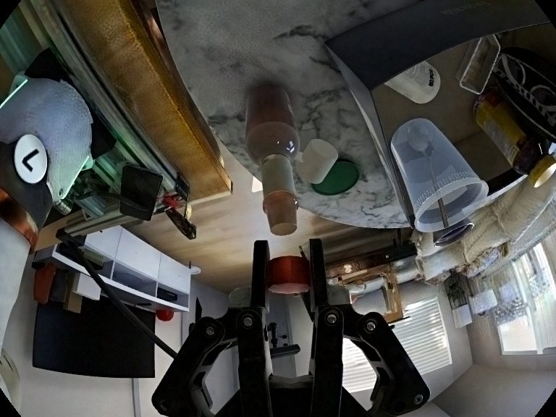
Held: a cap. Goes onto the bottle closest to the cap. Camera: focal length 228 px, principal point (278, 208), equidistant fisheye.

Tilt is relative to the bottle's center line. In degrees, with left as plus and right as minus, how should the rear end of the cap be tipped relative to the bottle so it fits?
-5°

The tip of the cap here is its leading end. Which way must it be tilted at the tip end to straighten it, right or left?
left

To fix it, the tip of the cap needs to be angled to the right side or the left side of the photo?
It needs to be angled to the left side.

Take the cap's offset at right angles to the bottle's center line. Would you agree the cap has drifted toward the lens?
Yes
